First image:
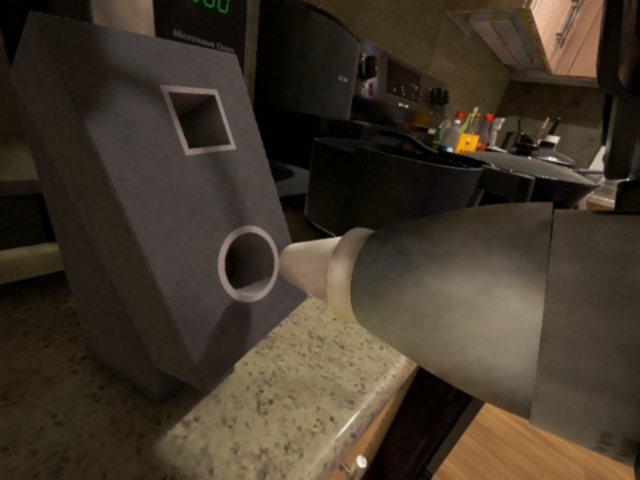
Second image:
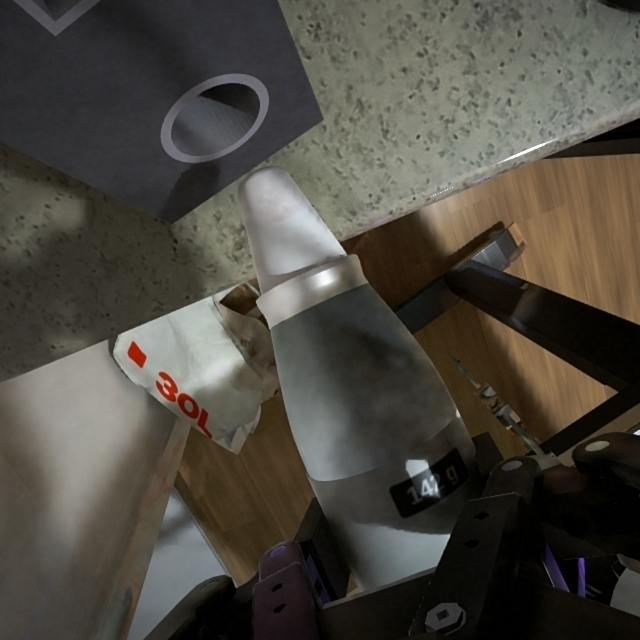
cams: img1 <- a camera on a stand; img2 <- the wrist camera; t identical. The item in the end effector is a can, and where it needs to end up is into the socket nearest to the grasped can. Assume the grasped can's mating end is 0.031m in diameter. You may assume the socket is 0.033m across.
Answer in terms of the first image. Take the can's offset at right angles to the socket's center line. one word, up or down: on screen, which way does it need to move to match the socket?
down
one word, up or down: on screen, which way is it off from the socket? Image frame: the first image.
up
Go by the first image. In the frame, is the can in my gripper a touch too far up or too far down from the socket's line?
up
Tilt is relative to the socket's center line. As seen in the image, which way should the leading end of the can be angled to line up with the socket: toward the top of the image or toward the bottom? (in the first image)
bottom
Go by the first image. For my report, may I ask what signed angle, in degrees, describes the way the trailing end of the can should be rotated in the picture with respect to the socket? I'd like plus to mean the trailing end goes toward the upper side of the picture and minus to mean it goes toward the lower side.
+8°
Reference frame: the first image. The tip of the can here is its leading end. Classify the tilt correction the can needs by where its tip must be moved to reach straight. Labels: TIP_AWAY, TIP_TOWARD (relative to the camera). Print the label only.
TIP_TOWARD
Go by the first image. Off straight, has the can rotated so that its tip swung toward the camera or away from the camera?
Away from the camera
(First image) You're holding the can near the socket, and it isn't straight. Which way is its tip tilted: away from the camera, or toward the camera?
away
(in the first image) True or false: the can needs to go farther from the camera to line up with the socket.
False
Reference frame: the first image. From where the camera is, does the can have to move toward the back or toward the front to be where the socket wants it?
front
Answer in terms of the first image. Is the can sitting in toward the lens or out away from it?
out
